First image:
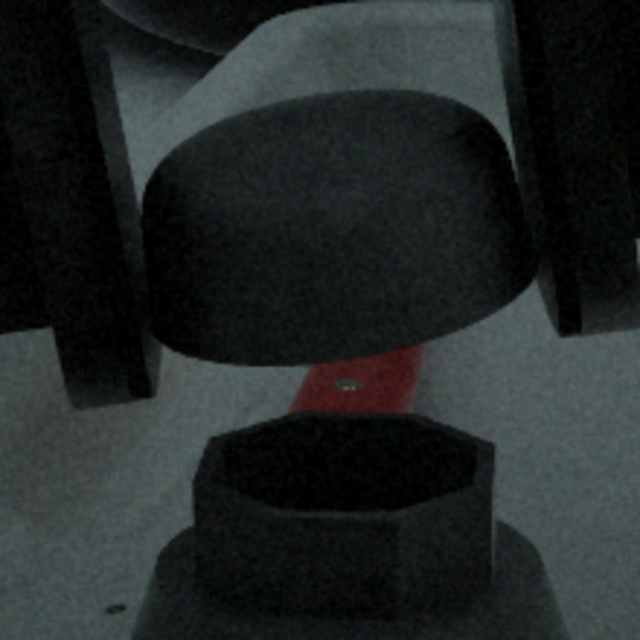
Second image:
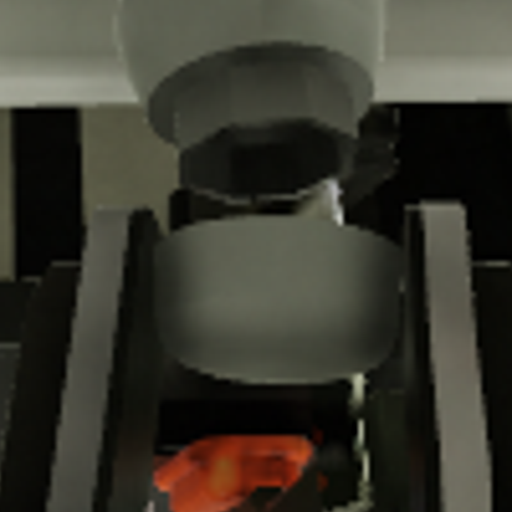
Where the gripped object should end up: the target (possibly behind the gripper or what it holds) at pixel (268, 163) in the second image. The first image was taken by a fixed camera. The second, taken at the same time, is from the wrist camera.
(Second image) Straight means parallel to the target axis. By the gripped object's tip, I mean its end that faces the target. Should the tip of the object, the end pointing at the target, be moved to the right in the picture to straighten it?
No
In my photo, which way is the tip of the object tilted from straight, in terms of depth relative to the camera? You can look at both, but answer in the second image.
Toward the camera
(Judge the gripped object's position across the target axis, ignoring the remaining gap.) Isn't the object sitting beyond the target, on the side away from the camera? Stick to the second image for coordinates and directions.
No
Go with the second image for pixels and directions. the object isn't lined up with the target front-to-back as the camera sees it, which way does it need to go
back, away from the camera
